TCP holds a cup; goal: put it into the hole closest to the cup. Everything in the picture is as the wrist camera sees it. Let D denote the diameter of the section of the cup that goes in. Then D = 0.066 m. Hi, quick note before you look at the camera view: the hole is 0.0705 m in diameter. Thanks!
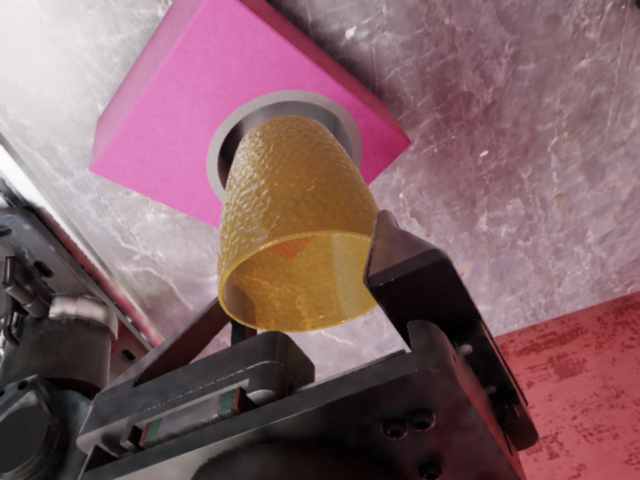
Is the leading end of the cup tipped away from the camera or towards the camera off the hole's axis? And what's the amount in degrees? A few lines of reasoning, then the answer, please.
If it were straight, the cup would be seen about 35° from end-on
It's seen about 42° from end-on
Its tail end leans 42 - 35 = 7° away from the camera, so its leading end points towards the camera
=> Towards, 7°
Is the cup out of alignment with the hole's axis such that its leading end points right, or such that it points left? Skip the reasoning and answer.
Right
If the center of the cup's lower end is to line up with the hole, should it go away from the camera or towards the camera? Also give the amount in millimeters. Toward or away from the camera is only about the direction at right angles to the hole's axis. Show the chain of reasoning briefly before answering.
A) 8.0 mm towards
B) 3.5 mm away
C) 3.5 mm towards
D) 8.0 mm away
Leading end at (286, 155), hole at (287, 164)
Gap along the axis ≈ 3.6 mm
Pushed straight in, it lands at (285, 151)
Its miss has a component of 12.9 px towards the camera
Scale that way ≈ 1.62 px/mm
Offset = 12.9 / 1.62 = 8.0 mm
=> D
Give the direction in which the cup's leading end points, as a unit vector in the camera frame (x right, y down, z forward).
[-0.16, -0.78, 0.60]
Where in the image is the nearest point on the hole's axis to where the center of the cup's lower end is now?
(288, 168)
